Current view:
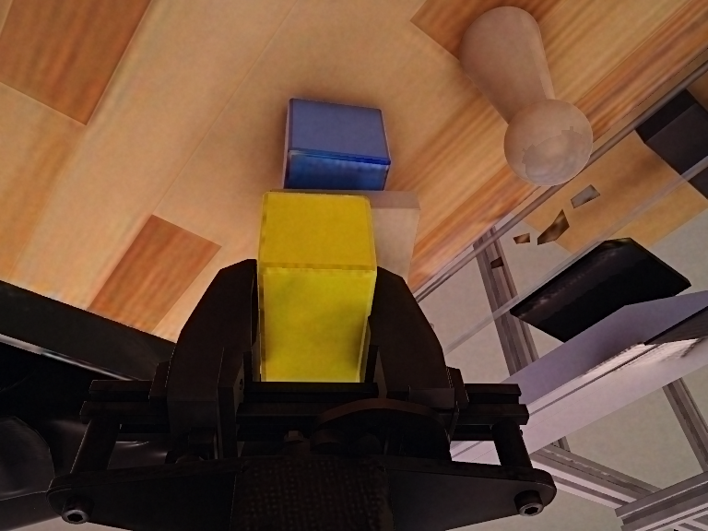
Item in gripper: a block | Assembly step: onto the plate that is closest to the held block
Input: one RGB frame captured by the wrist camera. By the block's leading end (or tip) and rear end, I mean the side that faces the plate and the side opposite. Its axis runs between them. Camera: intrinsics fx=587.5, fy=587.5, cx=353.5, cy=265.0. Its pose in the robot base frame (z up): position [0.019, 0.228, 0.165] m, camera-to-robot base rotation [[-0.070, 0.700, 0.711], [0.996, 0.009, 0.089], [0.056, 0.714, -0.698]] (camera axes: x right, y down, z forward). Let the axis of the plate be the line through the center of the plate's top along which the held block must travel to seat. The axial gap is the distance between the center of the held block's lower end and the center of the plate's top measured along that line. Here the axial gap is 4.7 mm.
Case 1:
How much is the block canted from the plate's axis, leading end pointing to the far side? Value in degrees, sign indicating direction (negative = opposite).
1
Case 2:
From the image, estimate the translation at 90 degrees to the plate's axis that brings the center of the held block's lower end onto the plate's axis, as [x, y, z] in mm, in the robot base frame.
[1.6, 9.0, 0.0]
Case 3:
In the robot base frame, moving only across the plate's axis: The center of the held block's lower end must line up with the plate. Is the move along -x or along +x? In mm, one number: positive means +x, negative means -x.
1.6
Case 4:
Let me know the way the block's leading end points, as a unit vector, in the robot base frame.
[0.01, 0.01, -1.00]
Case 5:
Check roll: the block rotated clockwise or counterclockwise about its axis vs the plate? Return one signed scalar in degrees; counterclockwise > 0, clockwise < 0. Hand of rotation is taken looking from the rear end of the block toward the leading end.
-1
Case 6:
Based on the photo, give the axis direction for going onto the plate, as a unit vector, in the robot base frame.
[0.00, 0.00, -1.00]
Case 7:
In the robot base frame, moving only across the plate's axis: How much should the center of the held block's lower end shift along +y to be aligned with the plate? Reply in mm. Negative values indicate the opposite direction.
9.0
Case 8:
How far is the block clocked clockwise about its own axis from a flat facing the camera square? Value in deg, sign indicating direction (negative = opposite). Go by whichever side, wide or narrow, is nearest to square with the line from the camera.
2
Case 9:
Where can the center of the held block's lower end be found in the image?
[312, 272]
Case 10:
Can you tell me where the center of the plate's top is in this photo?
[341, 264]
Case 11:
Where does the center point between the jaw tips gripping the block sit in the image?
[312, 291]
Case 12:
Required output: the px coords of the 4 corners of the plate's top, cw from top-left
[267, 206], [423, 209], [402, 312], [272, 312]
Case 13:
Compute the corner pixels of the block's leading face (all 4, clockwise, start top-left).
[263, 188], [370, 193], [351, 336], [266, 334]
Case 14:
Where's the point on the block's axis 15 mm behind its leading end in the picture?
[312, 310]
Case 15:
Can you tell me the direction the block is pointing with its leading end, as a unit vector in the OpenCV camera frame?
[-0.05, -0.70, 0.71]
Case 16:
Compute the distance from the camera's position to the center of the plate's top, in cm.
18.1 cm
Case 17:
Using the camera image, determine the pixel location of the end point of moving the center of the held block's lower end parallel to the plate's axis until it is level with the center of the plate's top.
[312, 260]
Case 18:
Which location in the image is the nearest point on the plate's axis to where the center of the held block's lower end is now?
[342, 275]
